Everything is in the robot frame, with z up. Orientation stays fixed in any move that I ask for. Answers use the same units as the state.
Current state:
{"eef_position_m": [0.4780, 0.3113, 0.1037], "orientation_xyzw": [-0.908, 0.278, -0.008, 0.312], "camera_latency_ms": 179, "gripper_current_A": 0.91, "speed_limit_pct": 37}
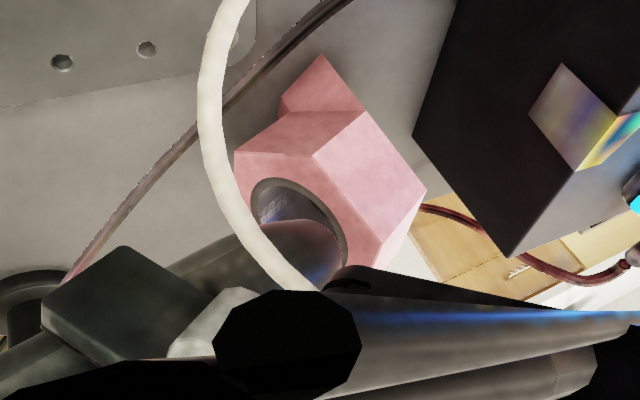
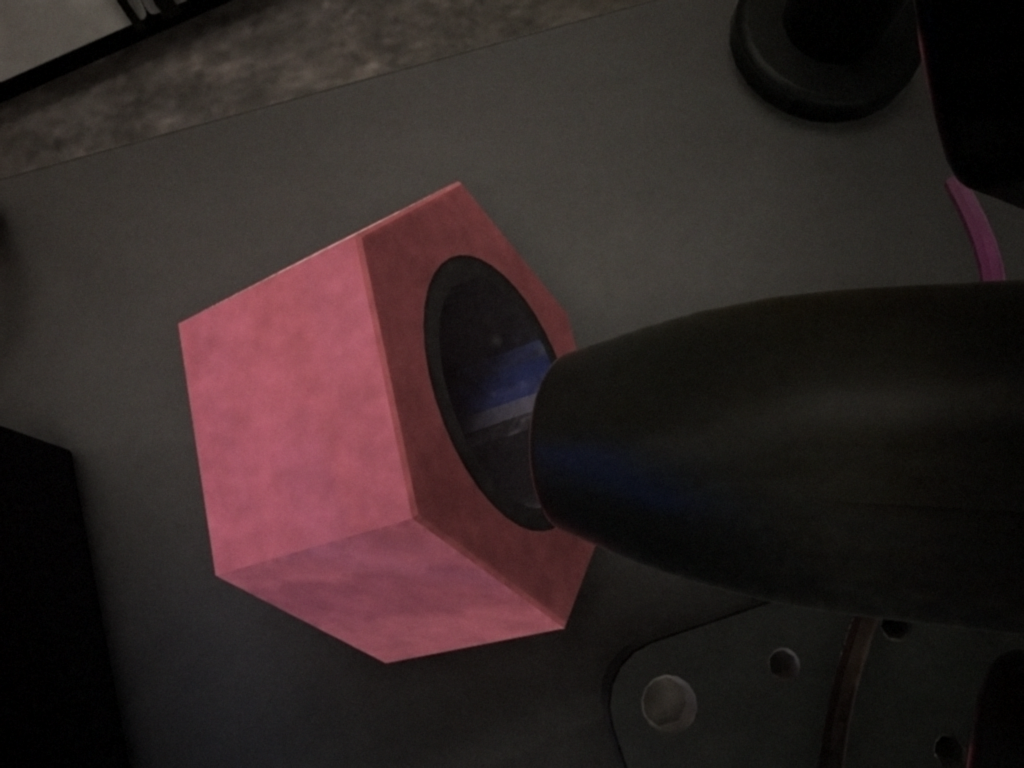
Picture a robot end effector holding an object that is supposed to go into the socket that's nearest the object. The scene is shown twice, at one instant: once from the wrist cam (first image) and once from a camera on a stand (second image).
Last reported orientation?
[-0.908, 0.278, -0.008, 0.312]
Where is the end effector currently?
[0.4780, 0.3113, 0.1037]
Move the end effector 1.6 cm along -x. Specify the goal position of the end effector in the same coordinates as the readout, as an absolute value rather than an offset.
[0.4620, 0.3113, 0.1037]
